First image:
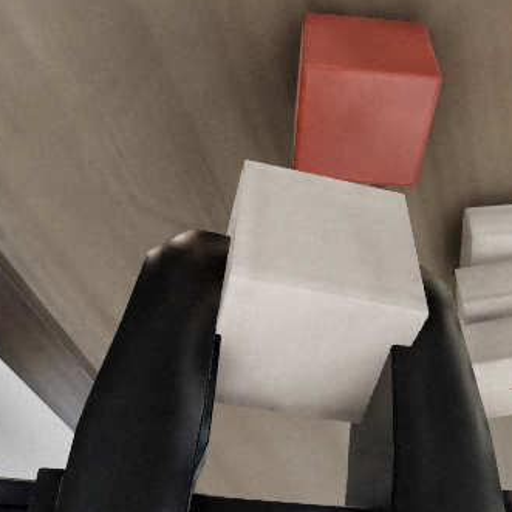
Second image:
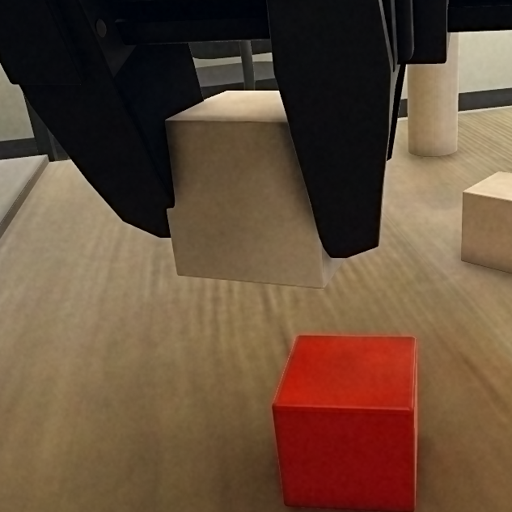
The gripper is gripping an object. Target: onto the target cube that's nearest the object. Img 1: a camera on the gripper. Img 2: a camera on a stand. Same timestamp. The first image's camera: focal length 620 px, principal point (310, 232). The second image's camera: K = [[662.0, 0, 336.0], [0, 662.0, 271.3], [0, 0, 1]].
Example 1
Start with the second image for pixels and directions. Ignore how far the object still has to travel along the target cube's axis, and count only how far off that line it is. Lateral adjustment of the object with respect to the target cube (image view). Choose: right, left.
Right
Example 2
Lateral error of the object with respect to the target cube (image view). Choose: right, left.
Left
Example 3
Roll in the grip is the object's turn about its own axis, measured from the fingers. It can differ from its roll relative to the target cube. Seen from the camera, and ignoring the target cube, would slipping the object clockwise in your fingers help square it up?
No
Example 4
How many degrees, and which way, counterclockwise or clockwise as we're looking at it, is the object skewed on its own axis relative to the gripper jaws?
6 degrees clockwise
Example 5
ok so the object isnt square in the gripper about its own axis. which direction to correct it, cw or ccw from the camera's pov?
ccw
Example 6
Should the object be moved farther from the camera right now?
Yes
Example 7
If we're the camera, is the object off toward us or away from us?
toward us
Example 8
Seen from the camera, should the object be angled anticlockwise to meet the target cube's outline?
Yes
